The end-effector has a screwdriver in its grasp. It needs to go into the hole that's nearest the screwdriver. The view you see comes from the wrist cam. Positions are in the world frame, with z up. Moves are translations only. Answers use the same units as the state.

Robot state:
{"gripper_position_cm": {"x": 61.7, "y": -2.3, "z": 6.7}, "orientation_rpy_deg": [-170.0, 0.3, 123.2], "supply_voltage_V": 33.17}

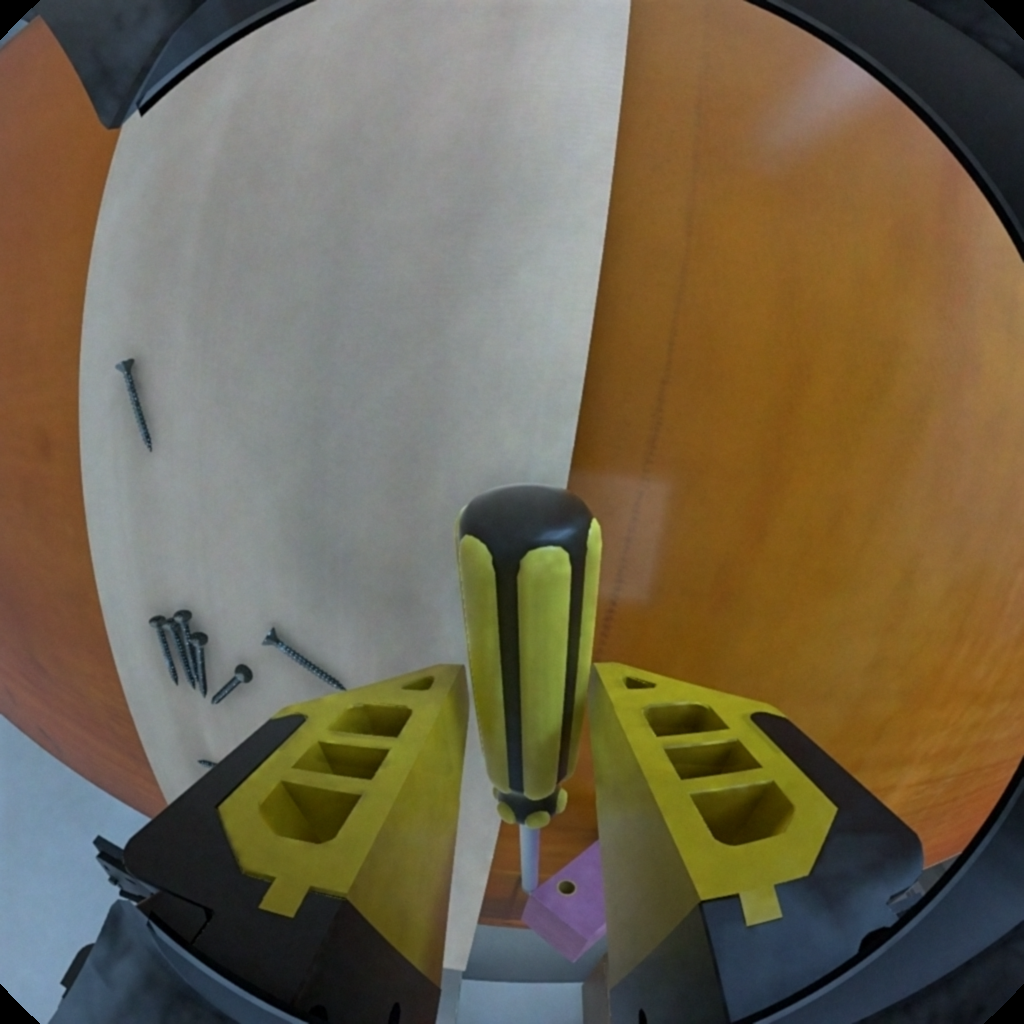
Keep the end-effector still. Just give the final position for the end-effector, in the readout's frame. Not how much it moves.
{"x": 61.7, "y": -2.3, "z": 6.7}
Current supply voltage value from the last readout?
33.17 V
